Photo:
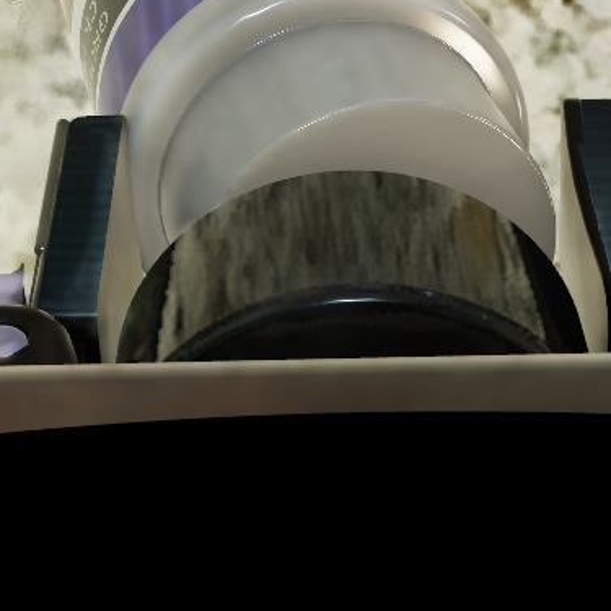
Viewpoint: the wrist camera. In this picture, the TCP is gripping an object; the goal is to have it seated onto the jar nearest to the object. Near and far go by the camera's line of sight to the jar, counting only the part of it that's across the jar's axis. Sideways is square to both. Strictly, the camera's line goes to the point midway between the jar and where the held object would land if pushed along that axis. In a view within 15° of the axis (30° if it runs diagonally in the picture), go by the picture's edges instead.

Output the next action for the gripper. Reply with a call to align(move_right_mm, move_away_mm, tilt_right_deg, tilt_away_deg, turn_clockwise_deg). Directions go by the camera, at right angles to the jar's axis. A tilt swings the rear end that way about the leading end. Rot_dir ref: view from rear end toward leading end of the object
align(7.1, 0.3, 11, 8, 0)
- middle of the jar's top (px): [378, 268]
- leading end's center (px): [350, 378]
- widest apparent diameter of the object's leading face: 470 px
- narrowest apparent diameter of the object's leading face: 397 px
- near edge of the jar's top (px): [310, 120]
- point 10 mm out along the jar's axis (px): [406, 323]
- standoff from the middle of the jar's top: 14.3 mm
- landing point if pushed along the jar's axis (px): [314, 295]
